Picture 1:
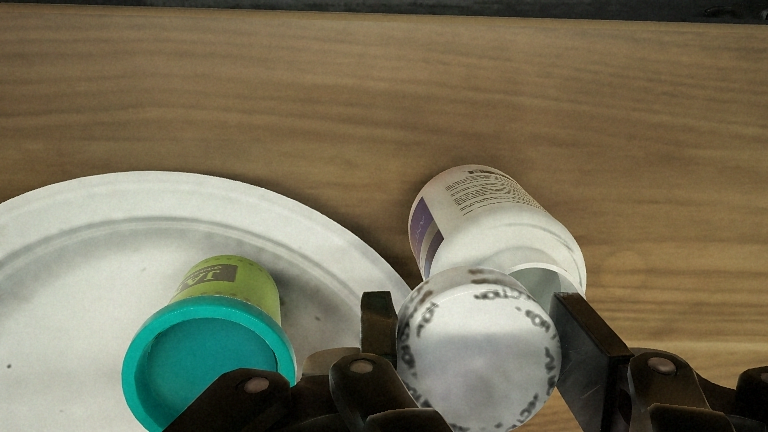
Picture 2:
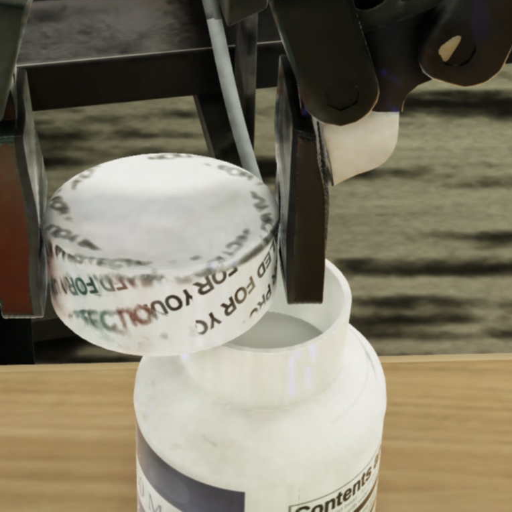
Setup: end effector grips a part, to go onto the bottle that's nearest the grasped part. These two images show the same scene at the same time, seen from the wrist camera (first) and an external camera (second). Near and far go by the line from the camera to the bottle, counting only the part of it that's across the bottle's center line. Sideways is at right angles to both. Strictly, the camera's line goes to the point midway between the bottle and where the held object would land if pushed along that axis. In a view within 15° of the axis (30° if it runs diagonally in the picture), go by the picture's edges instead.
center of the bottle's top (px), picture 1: [530, 317]
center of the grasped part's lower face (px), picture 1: [466, 334]
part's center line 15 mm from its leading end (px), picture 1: [477, 359]
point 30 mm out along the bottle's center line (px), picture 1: [569, 378]
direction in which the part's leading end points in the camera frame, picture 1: [-0.06, -0.22, 0.97]
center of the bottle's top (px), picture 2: [264, 295]
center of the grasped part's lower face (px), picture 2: [164, 294]
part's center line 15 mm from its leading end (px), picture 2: [161, 220]
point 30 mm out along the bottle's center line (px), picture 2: [269, 155]
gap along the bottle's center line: 3.1 mm
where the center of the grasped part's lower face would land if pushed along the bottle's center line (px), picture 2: [165, 308]
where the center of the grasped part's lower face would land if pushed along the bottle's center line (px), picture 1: [463, 329]
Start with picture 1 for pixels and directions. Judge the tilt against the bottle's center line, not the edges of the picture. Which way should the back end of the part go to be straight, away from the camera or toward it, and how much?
Away from the camera, 5 degrees.
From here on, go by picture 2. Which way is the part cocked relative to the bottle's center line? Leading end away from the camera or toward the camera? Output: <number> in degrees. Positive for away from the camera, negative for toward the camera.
-5
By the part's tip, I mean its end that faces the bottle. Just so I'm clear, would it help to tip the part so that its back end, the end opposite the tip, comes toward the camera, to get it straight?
Yes
